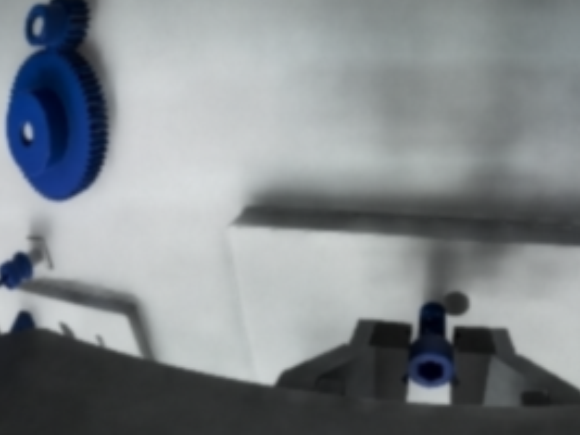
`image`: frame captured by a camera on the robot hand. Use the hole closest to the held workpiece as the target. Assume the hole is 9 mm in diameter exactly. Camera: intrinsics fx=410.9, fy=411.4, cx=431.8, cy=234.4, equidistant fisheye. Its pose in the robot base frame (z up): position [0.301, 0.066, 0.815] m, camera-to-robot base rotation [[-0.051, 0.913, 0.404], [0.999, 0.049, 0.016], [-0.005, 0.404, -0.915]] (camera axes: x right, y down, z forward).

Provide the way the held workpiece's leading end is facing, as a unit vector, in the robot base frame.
[0.01, 0.01, -1.00]

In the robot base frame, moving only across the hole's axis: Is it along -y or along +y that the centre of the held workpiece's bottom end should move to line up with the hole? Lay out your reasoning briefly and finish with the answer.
Move right ≈ 7.4 mm, along [-0.10, 1.00, 0.00]
Move to the far side ≈ -1.0 mm, along [1.00, 0.10, 0.00]
y: 7.4 × 1.0 + -1.0 × 0.1 = 7.3 mm
=> +y

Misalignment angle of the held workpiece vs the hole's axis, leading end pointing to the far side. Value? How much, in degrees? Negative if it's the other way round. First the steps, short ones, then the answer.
Leading end at (432, 311)
20 mm back along its center line: (431, 351)
If it were straight, that would be at (432, 352)
The difference has a component of 0.8 px to the near side
At about 2.75 px/mm, that's 0.8 / 2.75 = 0.3 mm
Its rear end leans asin(0.3 / 20) = 1° that way, so its leading end points to the far side
=> 1

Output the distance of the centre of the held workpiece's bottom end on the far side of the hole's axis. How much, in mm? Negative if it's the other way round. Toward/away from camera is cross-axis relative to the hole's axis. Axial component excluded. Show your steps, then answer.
Leading end at (432, 311), hole at (455, 304)
Gap along the axis ≈ 2.1 mm
Pushed straight in, it lands at (432, 307)
Its miss has a component of 2.5 px to the far side
Scale that way ≈ 2.59 px/mm
Offset = 2.5 / 2.59 = 1.0 mm
=> 1.0

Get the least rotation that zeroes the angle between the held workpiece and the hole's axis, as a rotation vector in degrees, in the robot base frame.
[-1, 1, 0]

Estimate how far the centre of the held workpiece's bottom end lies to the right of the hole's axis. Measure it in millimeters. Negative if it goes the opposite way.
-7.4

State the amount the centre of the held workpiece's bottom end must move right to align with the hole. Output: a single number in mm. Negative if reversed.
7.4

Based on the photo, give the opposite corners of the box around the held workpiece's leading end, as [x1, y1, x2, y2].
[419, 300, 445, 322]

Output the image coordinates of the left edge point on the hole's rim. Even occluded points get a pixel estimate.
(441, 304)

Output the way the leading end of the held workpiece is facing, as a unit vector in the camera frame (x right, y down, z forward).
[0.02, -0.39, 0.92]

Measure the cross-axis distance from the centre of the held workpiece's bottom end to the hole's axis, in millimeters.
7.4 mm
